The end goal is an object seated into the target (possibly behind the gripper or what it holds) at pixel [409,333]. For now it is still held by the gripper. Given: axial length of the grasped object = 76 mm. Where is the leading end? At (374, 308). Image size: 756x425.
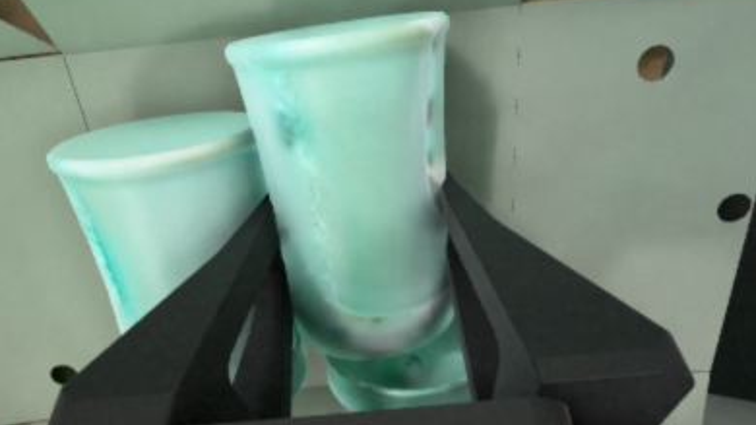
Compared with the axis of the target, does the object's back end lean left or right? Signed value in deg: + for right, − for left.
-1
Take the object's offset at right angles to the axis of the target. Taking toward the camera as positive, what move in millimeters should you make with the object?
2.7 mm
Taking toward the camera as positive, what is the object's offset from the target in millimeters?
-2.7 mm
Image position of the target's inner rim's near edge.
(418, 389)
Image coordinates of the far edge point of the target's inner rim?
(403, 292)
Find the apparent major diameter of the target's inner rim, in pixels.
164
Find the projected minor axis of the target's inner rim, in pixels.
97
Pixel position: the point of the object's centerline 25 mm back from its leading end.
(363, 232)
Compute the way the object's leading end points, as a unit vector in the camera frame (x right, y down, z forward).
[0.13, 0.88, 0.46]
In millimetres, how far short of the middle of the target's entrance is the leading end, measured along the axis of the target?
8.2 mm
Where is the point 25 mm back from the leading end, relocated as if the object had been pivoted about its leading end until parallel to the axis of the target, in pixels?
(365, 231)
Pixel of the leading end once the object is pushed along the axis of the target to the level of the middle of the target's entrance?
(377, 331)
